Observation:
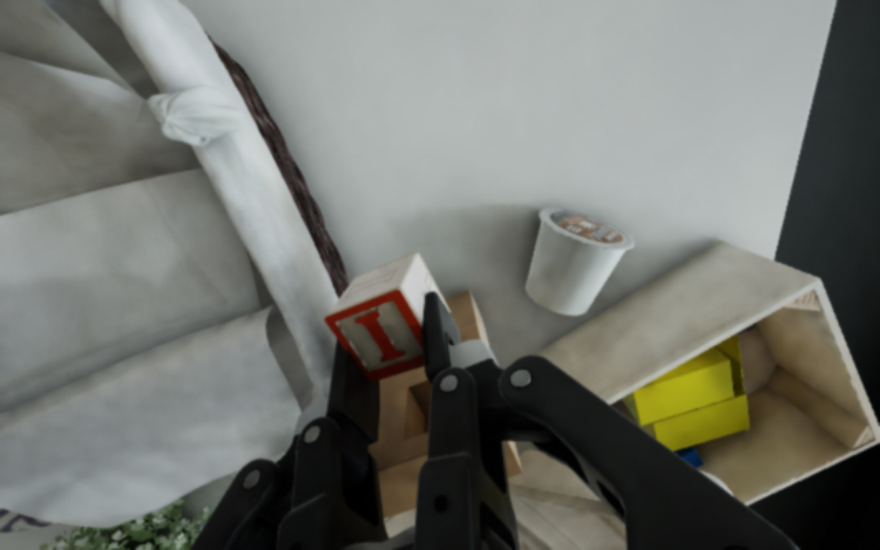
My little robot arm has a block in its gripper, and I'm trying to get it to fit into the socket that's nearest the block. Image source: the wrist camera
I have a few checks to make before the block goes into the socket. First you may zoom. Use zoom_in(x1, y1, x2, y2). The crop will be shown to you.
zoom_in(300, 200, 590, 490)
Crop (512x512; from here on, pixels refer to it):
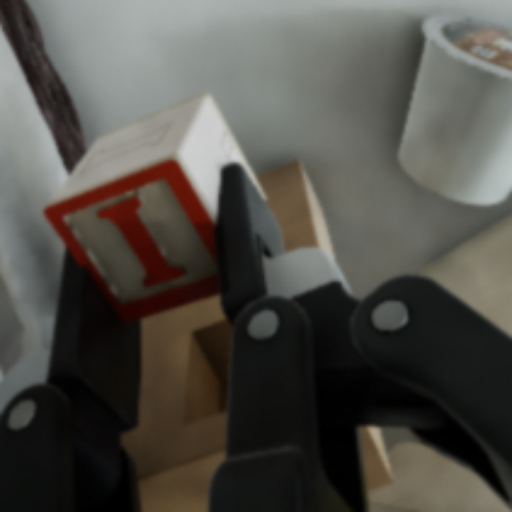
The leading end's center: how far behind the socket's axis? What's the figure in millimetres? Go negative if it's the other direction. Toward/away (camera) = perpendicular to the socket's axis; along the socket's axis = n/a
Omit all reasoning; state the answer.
0
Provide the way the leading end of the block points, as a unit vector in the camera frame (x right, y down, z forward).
[0.44, 0.83, 0.34]
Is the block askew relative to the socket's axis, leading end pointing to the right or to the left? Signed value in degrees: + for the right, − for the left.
+3
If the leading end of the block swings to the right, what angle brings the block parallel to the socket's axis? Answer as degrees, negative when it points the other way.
-3
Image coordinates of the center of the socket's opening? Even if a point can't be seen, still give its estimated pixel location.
(246, 352)
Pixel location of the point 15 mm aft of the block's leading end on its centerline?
(164, 203)
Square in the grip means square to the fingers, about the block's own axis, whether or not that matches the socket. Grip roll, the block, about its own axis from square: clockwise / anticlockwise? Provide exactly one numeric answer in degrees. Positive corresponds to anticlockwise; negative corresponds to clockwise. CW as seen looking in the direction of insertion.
-9
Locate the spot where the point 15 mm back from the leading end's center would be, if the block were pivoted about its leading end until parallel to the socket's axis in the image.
(168, 201)
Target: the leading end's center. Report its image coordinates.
(198, 258)
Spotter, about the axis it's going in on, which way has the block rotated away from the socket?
Clockwise
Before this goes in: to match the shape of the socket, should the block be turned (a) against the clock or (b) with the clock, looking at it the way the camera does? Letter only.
a
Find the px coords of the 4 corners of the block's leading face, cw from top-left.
(158, 238), (267, 200), (249, 285), (120, 325)
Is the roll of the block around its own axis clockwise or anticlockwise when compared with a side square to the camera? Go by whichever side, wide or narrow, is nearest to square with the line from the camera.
Clockwise
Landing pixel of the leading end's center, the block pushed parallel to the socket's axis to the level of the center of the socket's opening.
(248, 351)
